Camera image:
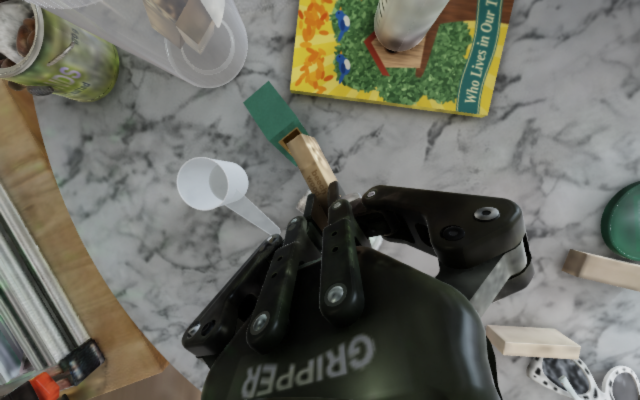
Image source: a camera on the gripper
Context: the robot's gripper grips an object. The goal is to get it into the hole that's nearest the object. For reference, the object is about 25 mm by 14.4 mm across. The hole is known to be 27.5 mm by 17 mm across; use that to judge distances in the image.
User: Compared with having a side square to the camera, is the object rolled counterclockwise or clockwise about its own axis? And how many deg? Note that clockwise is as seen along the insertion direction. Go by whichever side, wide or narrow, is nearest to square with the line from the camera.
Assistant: counterclockwise, 21°

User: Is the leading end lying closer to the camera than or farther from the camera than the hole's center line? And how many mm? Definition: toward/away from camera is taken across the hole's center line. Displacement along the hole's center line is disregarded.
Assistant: closer, 10 mm

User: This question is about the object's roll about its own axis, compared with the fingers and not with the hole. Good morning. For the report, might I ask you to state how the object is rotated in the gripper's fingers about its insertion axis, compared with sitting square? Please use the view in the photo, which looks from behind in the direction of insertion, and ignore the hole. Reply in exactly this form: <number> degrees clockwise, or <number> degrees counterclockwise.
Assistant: 8 degrees counterclockwise

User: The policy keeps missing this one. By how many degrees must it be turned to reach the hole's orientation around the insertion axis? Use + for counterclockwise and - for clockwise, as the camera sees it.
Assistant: -16°

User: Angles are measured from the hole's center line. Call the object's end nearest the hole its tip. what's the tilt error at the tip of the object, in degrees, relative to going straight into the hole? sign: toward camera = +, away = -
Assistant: +18°

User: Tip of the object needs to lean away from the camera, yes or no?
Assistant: Yes

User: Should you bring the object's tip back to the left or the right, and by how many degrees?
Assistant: The left, 9°

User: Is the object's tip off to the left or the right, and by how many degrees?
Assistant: The right, 9°

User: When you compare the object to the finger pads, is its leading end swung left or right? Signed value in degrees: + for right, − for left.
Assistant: -1
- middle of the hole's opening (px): x=295, y=143
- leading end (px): x=301, y=140
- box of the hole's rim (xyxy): [279, 128, 309, 157]
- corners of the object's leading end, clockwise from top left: x=285, y=143, x=300, y=132, x=314, y=137, x=301, y=146
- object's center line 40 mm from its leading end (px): x=324, y=186
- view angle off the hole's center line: 53°
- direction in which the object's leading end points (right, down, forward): [-0.46, -0.89, 0.04]
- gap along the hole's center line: 8 mm
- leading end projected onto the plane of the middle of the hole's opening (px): x=296, y=133
